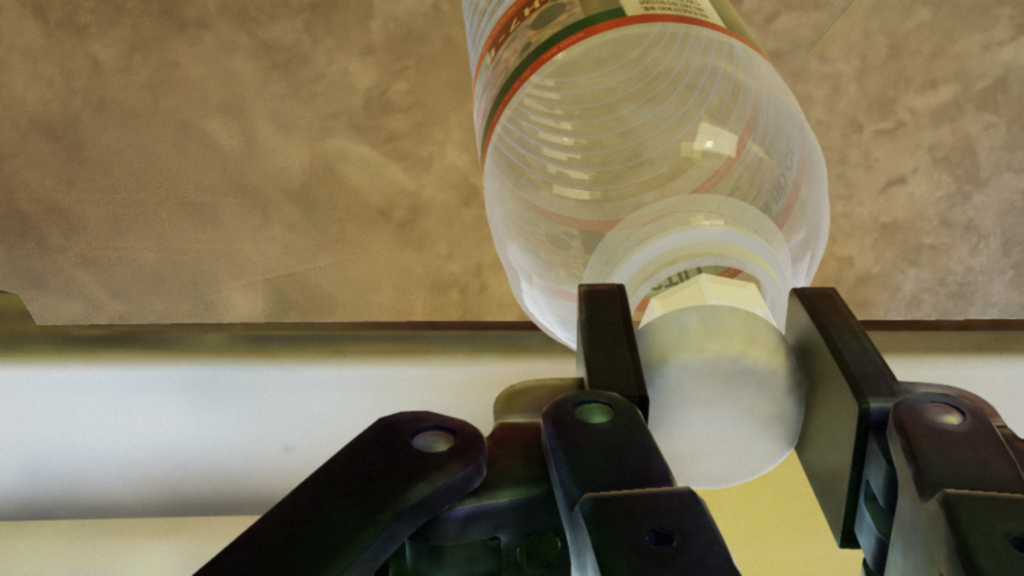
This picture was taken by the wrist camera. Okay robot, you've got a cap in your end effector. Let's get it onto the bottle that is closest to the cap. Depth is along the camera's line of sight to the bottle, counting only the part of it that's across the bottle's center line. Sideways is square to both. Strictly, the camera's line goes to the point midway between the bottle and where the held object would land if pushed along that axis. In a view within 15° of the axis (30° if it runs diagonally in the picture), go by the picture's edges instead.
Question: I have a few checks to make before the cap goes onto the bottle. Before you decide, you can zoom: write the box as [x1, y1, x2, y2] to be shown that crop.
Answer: [580, 240, 880, 540]
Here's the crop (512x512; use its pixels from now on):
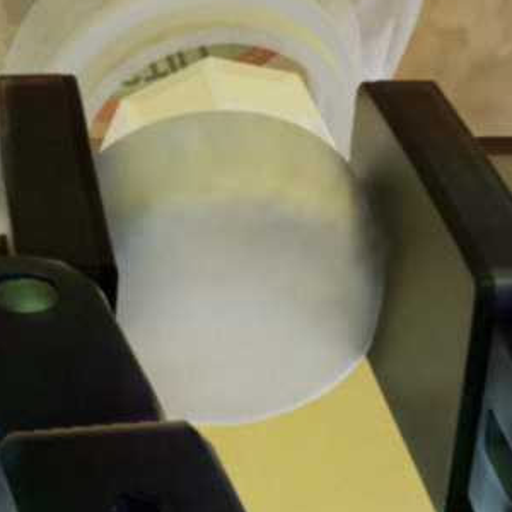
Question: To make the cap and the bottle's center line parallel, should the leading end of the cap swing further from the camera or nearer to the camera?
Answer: nearer
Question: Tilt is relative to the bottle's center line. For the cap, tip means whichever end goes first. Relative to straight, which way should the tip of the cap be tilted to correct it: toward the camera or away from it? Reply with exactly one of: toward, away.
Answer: toward
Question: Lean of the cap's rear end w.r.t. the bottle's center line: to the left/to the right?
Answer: left
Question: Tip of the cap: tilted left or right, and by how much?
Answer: Right by 5°
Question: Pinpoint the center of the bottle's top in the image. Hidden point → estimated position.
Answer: (229, 204)
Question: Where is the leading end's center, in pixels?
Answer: (209, 237)
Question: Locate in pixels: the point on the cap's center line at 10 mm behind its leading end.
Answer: (224, 310)
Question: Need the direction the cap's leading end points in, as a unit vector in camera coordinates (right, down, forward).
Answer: [0.01, -0.56, 0.83]
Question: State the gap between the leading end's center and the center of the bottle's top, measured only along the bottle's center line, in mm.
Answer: 4
